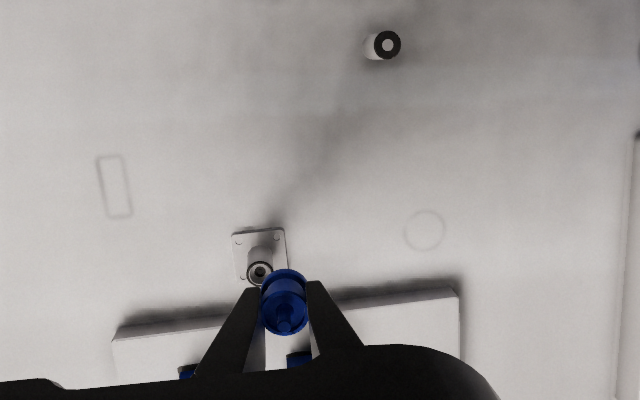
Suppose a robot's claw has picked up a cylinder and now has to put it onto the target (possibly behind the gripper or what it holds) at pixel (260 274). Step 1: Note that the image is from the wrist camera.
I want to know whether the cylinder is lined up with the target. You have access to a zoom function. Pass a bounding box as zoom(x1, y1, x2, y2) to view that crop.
zoom(210, 230, 340, 360)
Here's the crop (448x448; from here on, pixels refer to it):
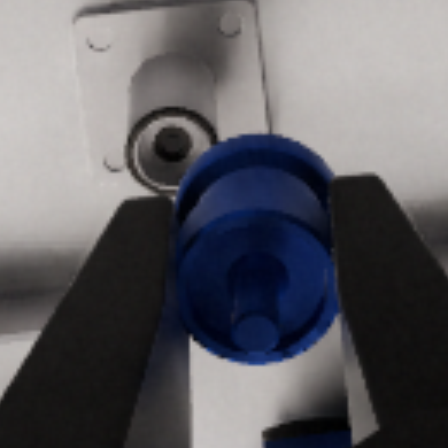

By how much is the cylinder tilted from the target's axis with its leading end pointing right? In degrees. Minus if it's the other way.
+3

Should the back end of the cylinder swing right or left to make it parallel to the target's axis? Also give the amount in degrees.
Right, 3°

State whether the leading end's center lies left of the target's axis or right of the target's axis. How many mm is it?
Right, 7.2 mm

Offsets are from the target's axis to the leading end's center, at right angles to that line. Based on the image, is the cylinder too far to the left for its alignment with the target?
No

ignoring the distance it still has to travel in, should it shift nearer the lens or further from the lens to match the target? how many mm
nearer the lens, 3.0 mm
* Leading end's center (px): (259, 210)
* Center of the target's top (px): (172, 153)
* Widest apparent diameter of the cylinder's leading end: 170 px
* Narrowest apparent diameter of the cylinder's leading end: 156 px
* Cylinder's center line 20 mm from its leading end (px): (256, 321)
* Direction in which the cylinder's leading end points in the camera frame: [-0.05, -0.25, 0.97]
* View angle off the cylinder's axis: 24°
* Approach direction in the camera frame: [-0.11, -0.25, 0.96]
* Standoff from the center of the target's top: 6.5 mm
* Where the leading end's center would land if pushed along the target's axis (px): (256, 179)
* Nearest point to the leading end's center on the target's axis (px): (172, 183)
